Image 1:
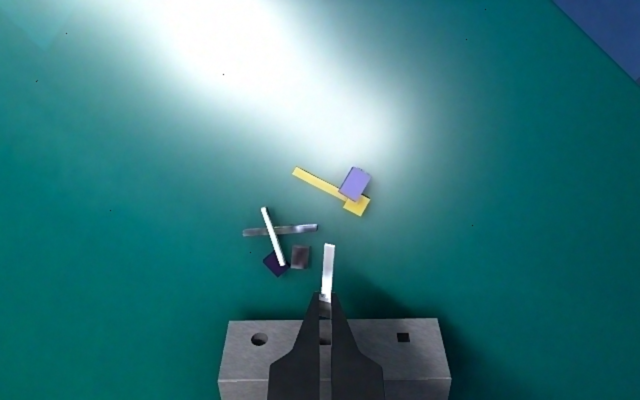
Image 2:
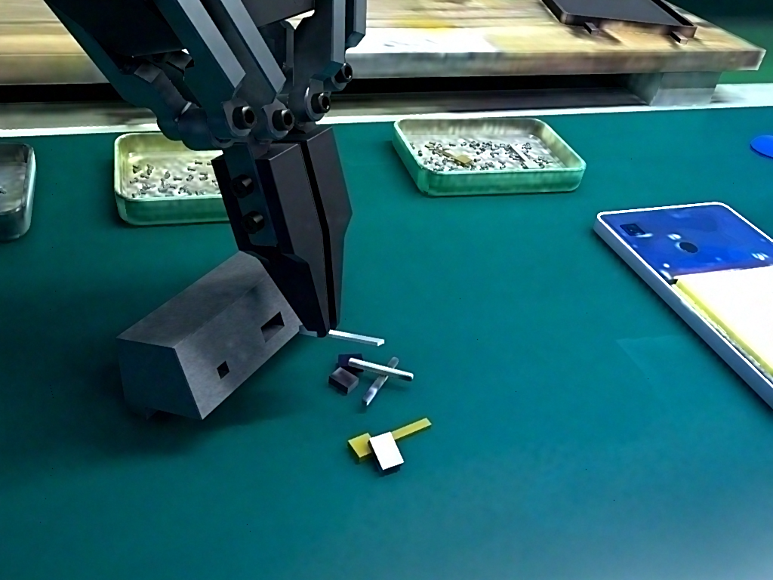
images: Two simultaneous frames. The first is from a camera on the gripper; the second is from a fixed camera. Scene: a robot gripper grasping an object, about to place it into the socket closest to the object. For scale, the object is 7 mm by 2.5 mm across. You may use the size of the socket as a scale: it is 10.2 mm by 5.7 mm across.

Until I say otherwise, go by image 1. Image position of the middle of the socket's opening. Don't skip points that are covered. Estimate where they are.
(331, 338)
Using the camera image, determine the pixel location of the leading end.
(324, 314)
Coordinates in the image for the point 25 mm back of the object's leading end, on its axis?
(328, 254)
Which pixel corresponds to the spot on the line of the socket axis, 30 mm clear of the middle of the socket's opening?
(330, 271)
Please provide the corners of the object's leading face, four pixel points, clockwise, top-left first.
(315, 308), (336, 313), (334, 319), (312, 314)
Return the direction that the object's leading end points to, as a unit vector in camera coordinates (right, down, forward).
[-0.04, 0.82, 0.58]
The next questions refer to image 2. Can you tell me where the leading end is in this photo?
(306, 326)
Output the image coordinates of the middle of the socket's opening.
(272, 326)
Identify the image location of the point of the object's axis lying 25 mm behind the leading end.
(372, 338)
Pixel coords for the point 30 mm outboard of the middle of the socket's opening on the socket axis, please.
(351, 337)
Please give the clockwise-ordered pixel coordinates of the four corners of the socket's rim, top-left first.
(260, 327), (280, 310), (284, 326), (265, 343)
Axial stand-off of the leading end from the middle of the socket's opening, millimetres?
12.0 mm
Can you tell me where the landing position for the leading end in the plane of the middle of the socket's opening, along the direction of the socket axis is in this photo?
(276, 322)
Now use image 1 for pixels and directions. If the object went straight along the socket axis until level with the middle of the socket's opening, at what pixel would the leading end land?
(325, 339)
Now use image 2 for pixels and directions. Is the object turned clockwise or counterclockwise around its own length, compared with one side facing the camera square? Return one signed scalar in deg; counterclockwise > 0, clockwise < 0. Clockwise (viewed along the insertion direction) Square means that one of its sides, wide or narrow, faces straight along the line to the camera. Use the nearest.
21.6
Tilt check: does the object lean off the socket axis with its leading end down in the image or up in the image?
up
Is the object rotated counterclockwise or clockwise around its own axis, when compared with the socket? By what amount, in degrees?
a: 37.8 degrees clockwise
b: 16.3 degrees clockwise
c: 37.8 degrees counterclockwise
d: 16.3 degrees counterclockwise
b
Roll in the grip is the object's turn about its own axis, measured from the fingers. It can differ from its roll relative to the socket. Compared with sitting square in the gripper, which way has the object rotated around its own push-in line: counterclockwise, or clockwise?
It has rotated clockwise, by 16.5 degrees.
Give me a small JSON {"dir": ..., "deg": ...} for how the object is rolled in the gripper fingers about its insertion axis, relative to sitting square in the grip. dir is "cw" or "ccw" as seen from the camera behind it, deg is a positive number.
{"dir": "cw", "deg": 16.5}
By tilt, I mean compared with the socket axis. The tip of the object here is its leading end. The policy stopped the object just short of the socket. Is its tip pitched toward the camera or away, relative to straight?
Its tip is pitched away from the camera.
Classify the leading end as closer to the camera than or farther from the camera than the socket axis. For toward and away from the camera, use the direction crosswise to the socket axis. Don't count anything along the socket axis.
farther
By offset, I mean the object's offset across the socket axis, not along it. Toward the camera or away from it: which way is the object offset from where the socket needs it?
Away
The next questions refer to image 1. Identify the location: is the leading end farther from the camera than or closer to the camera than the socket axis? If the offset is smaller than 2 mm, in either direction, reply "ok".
ok
